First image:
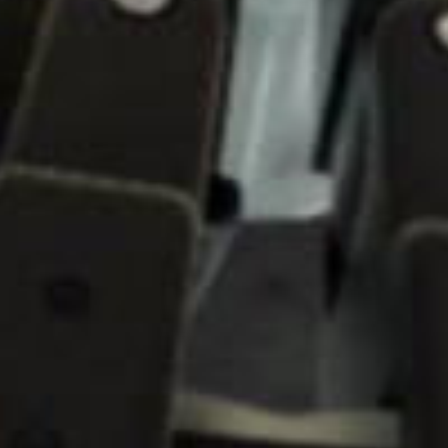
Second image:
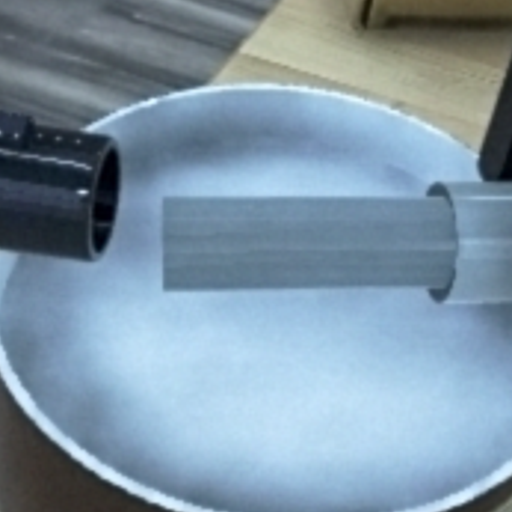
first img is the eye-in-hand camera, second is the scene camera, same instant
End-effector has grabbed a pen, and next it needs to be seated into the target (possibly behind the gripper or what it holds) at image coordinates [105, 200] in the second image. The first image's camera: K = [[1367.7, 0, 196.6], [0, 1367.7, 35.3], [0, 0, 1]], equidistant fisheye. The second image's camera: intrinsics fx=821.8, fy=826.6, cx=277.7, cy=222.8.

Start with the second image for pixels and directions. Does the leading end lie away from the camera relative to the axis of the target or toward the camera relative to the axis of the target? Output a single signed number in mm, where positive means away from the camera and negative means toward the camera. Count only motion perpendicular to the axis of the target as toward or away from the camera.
-1.6
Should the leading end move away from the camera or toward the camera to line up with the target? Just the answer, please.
away
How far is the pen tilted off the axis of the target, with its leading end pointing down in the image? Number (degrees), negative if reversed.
9
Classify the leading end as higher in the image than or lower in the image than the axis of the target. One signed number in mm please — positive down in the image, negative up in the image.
3.4
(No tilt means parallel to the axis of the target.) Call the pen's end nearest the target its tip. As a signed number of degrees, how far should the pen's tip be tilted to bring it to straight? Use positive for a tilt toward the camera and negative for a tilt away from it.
-8°
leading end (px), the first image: (242, 153)
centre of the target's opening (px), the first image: (197, 188)
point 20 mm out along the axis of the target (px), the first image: (251, 72)
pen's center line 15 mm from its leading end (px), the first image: (258, 61)
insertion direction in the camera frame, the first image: [-0.30, 0.72, 0.62]
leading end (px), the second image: (163, 244)
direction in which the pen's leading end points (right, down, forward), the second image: [-0.99, 0.01, -0.12]
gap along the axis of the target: 6.3 mm
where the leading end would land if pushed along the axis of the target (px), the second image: (96, 234)
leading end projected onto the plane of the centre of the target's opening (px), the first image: (225, 188)
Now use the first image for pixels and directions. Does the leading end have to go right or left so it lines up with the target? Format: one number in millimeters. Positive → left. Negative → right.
3.0
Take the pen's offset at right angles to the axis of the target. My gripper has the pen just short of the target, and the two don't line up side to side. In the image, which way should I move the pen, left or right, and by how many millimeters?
Left, 3.0 mm
